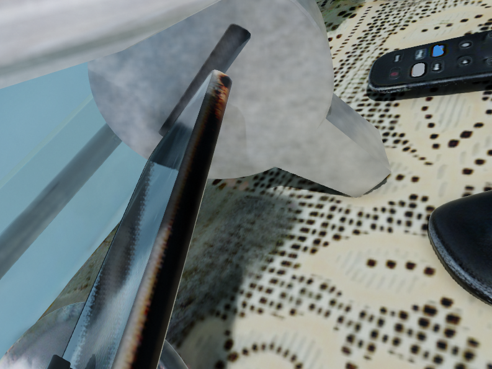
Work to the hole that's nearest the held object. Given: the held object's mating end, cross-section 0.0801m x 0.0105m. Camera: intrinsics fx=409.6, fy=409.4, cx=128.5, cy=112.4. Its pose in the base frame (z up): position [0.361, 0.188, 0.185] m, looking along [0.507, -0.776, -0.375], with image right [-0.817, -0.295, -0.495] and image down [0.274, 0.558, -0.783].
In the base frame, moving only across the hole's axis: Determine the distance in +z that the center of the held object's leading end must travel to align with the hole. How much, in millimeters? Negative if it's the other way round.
7

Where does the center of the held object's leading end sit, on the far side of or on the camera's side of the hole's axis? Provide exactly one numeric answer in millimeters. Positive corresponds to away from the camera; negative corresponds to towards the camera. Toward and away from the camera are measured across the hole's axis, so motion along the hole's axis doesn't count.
11

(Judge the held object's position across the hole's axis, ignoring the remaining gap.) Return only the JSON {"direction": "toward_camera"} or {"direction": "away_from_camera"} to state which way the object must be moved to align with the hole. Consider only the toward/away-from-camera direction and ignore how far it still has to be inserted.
{"direction": "toward_camera"}

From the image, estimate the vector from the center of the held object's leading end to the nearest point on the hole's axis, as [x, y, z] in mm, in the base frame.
[-8.5, 0.0, 7.3]

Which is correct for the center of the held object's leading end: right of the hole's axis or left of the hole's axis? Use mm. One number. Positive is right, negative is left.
-2

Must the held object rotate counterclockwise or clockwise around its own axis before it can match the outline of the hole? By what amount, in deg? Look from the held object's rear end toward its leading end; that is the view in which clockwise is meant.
0°

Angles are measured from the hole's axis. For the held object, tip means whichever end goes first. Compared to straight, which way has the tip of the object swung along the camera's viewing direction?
Toward the camera

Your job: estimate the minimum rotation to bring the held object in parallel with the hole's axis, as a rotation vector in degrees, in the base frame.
[2, 0, 4]

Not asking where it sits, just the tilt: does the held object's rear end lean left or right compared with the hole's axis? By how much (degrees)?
left, 2°

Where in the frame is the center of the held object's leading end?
(186, 119)

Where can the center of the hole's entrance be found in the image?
(199, 89)

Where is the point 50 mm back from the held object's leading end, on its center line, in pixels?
(160, 191)

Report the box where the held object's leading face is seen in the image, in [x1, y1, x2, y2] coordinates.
[154, 70, 227, 158]

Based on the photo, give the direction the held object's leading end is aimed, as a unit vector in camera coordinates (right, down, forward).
[0.33, -0.61, 0.72]

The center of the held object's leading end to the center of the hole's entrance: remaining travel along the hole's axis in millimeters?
14 mm

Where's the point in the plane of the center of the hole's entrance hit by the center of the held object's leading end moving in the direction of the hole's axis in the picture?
(191, 105)

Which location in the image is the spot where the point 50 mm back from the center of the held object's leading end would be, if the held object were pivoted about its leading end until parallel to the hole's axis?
(164, 186)

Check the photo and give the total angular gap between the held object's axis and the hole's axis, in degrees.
5°
